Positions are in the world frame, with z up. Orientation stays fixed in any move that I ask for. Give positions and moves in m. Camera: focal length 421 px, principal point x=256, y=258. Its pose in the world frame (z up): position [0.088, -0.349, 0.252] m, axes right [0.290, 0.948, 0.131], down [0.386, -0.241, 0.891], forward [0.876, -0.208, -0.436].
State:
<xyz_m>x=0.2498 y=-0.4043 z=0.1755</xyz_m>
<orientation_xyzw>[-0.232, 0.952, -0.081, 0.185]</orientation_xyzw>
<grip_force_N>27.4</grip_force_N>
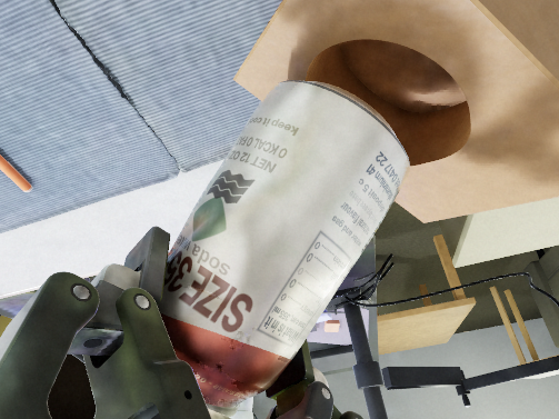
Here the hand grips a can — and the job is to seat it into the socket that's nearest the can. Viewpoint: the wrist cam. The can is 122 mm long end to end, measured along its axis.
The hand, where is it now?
x=0.2498 y=-0.4043 z=0.1755
